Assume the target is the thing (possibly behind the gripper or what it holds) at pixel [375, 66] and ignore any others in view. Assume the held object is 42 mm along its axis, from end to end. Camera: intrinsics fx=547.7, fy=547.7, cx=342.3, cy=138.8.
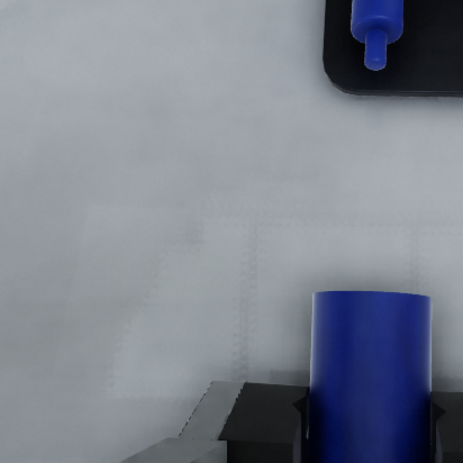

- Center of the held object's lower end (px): [372, 296]
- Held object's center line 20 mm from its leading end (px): [369, 436]
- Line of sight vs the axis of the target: 61°
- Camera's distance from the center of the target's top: 11.3 cm
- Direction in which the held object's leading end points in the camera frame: [0.04, -0.94, 0.35]
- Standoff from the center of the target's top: 46.0 mm
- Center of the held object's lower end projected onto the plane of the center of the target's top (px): [377, 46]
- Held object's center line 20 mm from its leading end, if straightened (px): [368, 437]
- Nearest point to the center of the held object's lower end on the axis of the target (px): [369, 300]
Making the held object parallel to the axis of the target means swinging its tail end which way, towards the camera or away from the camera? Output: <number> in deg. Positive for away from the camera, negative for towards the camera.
-1
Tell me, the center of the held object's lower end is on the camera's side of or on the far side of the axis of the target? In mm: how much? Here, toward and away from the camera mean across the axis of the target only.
Camera's side, 8.0 mm
